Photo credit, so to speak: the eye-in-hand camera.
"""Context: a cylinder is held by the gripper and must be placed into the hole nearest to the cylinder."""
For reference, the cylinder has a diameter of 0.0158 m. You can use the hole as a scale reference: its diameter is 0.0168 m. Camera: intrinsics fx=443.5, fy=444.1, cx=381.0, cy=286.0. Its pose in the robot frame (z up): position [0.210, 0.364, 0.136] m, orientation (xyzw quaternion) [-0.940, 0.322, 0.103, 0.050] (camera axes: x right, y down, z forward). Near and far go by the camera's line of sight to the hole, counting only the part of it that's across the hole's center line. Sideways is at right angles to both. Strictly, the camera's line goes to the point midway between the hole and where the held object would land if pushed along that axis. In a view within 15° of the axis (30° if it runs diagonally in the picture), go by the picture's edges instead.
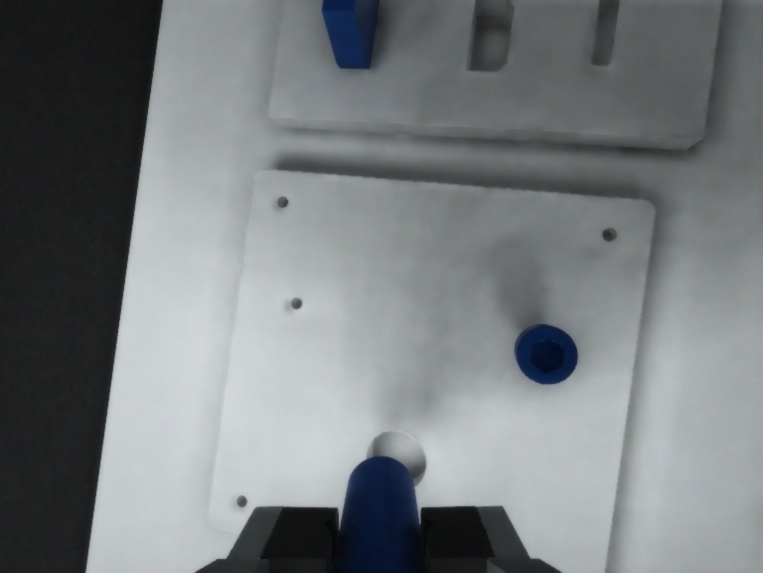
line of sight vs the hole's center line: 23°
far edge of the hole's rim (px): [381, 487]

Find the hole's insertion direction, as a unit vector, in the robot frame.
[0.00, 0.00, -1.00]
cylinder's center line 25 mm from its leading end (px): [379, 553]

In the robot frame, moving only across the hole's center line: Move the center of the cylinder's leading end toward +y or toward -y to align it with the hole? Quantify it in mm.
0 mm
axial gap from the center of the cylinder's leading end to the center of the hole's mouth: 18 mm
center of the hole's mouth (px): [395, 461]

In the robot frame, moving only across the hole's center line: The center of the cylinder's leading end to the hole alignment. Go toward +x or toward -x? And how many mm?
0 mm
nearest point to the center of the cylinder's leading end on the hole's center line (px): [380, 488]
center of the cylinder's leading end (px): [380, 488]

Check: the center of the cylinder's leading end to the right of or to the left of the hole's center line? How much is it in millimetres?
0 mm

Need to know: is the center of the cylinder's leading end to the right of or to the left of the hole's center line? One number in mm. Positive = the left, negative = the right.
0
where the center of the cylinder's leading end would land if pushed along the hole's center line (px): [395, 461]
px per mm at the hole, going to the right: 3.7
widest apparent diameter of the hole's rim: 63 px
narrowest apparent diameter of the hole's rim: 57 px
